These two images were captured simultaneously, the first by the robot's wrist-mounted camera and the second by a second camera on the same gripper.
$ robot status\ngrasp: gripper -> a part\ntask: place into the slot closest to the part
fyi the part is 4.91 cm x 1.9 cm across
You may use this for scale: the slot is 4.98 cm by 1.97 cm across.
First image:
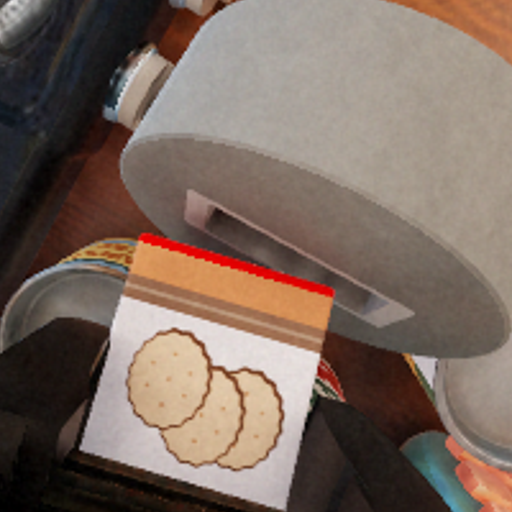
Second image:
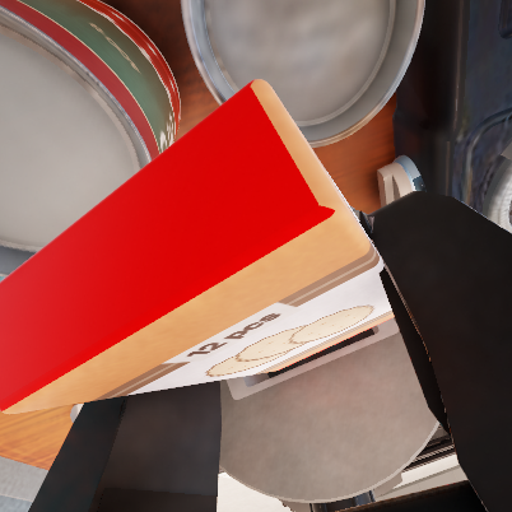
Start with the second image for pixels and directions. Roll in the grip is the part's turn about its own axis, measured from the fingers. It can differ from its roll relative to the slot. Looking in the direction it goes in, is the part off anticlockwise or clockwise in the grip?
anticlockwise
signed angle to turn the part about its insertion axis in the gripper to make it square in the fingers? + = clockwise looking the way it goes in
+2°
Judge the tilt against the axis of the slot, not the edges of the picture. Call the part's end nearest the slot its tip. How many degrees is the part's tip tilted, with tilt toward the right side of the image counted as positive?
13°
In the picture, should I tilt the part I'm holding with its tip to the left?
Yes
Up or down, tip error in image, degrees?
Up 3°
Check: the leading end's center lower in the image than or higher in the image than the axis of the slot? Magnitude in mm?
higher, 5 mm
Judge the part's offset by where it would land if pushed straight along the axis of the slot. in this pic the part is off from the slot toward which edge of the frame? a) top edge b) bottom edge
a
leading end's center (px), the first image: (235, 266)
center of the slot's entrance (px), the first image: (290, 263)
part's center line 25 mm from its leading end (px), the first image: (208, 364)
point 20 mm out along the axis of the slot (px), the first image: (254, 332)
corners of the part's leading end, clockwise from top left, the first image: (142, 230), (340, 288), (316, 298), (142, 247)
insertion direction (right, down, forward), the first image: [0.48, -0.84, 0.24]
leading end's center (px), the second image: (328, 314)
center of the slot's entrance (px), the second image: (300, 333)
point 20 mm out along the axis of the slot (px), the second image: (285, 327)
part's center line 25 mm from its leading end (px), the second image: (294, 306)
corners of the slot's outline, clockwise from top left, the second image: (227, 335), (354, 279), (379, 332), (244, 389)
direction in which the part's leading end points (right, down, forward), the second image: [0.40, 0.20, 0.89]
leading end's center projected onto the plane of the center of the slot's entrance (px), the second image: (330, 318)
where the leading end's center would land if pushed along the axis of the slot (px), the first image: (248, 241)
